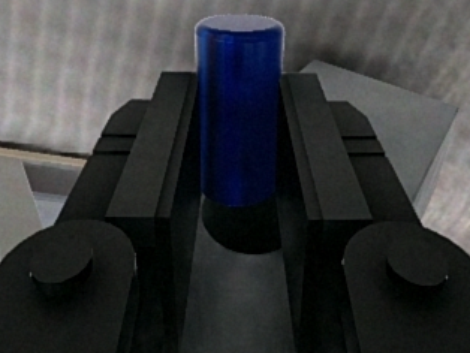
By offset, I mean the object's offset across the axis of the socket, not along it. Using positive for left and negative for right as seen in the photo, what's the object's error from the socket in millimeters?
+3 mm
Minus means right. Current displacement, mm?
3 mm
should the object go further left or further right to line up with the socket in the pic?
further right
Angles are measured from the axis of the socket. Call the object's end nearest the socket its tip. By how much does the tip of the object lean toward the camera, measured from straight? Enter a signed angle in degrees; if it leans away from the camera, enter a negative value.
11°
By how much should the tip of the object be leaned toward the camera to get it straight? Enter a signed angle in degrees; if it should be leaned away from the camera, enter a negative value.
-11°
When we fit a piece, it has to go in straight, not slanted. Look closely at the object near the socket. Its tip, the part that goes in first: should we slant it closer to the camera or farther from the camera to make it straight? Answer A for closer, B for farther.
B
